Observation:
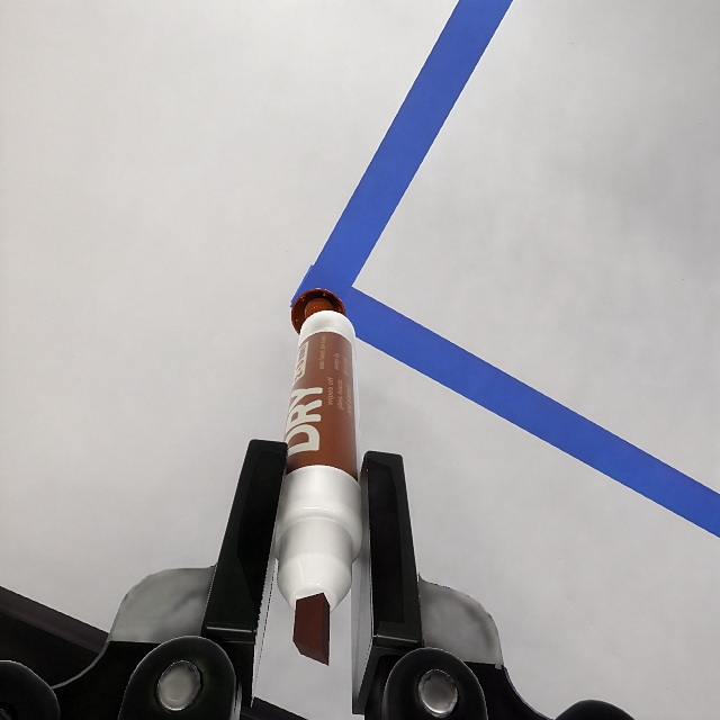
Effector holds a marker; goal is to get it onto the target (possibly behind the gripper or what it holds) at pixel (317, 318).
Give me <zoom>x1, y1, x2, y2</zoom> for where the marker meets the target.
<zoom>260, 280, 380, 400</zoom>
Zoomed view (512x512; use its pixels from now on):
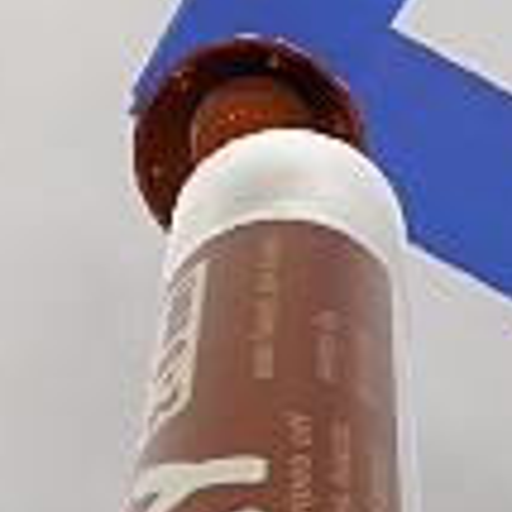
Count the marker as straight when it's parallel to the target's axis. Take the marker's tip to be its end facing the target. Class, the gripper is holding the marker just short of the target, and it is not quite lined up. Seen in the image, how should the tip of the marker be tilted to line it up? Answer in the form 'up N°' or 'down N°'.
down 13°
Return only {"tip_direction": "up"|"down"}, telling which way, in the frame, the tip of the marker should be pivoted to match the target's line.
{"tip_direction": "down"}
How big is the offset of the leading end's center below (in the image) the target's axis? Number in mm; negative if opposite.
4
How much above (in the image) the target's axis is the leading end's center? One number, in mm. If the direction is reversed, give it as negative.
-4
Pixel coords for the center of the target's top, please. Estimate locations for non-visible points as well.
[246, 161]
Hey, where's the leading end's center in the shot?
[288, 237]
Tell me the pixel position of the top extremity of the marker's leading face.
[286, 127]
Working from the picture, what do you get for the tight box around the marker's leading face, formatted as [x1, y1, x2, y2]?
[171, 128, 404, 342]
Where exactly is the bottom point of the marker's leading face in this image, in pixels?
[290, 342]
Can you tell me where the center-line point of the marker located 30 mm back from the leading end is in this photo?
[278, 419]
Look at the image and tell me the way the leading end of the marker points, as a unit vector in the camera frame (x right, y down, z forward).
[-0.03, -0.43, 0.90]
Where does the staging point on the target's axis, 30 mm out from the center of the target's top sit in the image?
[229, 222]
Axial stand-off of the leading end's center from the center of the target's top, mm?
Unclear when looking along the axis: roughly 5 to 25 mm. A look from the side would help.
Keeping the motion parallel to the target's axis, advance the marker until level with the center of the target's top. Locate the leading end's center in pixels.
[291, 215]
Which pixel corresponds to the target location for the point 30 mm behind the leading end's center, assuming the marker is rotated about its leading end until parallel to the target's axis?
[278, 316]
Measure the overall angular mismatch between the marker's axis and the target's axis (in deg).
13 degrees
